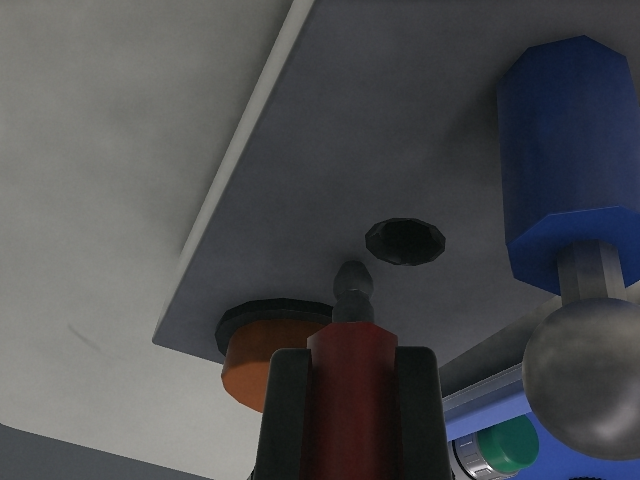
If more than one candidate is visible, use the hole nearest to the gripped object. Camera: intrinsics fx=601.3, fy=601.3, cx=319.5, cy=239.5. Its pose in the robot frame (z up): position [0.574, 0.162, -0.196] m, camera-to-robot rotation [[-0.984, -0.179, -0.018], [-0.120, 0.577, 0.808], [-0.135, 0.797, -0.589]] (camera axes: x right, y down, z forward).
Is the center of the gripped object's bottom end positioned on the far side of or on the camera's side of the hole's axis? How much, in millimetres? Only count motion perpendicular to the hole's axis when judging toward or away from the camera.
8.2 mm to the far side

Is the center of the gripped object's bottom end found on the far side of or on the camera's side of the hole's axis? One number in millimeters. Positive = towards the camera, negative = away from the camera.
-8.2

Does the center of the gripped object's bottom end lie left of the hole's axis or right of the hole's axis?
left

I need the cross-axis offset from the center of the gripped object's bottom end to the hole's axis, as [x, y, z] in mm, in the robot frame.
[-8.3, -9.5, 0.0]

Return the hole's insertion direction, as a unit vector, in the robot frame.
[0.00, 0.00, -1.00]

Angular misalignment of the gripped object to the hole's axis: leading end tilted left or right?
left

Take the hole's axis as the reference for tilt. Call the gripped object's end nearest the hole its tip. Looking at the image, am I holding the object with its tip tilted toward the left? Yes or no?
Yes

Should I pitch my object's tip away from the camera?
No.

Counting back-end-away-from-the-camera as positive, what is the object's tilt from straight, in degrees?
-4.1 degrees

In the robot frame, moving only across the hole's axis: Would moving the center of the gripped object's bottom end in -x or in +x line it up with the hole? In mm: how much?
8.3 mm -x

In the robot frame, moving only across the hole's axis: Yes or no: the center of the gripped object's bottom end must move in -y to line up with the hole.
yes

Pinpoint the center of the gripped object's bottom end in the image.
(353, 267)

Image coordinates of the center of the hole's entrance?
(404, 242)

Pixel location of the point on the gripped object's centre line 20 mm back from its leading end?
(353, 354)

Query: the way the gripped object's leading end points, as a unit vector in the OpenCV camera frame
[0.04, -0.76, 0.65]

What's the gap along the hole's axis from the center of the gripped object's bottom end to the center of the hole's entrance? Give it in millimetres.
1.1 mm

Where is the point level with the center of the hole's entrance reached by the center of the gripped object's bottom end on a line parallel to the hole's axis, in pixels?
(353, 262)

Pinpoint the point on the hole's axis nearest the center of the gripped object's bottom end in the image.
(404, 247)

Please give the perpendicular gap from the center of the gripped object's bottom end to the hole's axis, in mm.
12.6

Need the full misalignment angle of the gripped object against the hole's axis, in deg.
7.1
